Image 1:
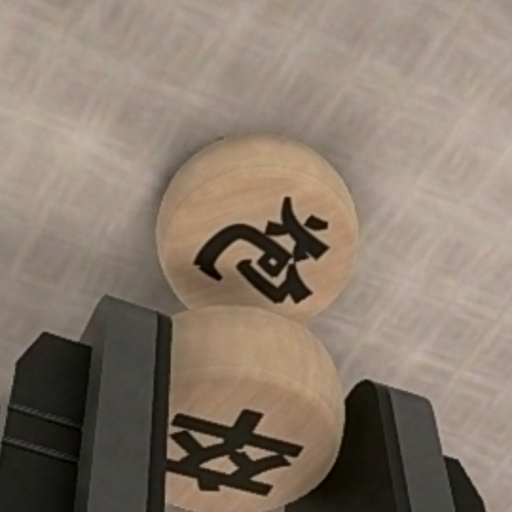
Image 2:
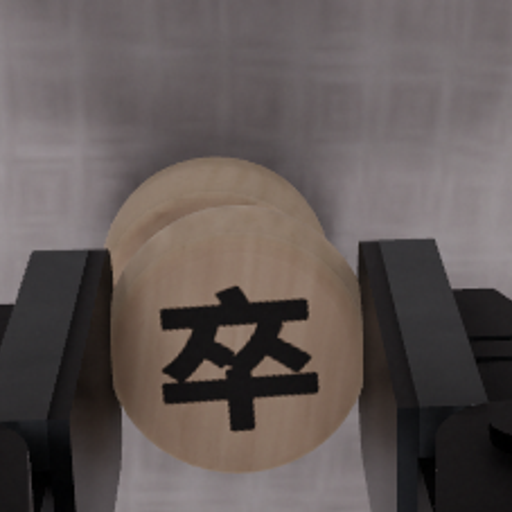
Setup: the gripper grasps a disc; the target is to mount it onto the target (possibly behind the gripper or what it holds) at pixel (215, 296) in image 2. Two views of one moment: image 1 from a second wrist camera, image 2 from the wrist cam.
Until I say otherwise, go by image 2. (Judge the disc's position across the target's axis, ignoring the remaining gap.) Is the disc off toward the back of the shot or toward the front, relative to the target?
Toward the front
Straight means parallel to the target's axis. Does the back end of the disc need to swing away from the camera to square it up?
Yes
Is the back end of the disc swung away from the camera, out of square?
No
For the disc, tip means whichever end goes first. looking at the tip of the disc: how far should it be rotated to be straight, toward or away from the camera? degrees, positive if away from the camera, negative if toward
-10°
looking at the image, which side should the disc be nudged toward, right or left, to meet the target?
left
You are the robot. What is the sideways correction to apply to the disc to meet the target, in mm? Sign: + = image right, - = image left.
-2 mm
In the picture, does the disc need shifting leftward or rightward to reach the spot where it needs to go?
It needs shifting leftward.
